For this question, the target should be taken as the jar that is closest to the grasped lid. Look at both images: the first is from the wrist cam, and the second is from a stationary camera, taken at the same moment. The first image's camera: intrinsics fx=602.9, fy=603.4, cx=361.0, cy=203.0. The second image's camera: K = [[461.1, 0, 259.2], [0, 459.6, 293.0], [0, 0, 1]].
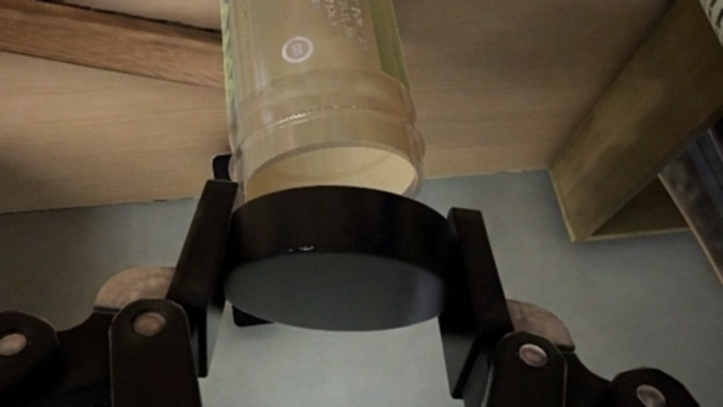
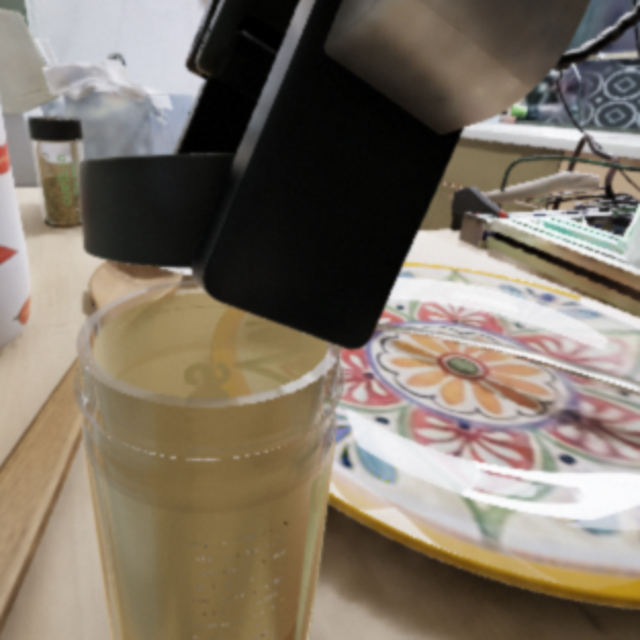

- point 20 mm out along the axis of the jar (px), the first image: (343, 271)
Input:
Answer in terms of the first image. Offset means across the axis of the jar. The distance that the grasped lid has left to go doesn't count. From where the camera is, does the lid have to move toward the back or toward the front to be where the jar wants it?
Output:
back
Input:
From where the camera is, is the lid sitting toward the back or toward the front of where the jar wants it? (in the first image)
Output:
front
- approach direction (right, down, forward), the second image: [-0.04, 0.92, 0.40]
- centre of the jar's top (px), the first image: (332, 193)
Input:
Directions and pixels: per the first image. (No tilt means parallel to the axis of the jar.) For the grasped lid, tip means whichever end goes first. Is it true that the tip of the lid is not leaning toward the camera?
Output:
Yes
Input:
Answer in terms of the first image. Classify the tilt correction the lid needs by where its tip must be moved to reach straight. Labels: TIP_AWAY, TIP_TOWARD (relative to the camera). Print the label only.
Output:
TIP_TOWARD
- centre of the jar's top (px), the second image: (212, 327)
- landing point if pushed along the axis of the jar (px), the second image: (241, 322)
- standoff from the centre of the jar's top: 15 mm
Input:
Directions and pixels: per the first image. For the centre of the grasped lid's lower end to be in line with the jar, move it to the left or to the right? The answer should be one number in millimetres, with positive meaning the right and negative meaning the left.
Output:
0
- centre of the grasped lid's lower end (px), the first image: (340, 241)
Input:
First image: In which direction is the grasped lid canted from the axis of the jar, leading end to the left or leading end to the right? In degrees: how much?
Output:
right, 10°
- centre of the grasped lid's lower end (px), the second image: (243, 243)
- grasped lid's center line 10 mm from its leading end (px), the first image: (338, 284)
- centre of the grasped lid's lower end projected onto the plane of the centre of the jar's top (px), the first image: (332, 182)
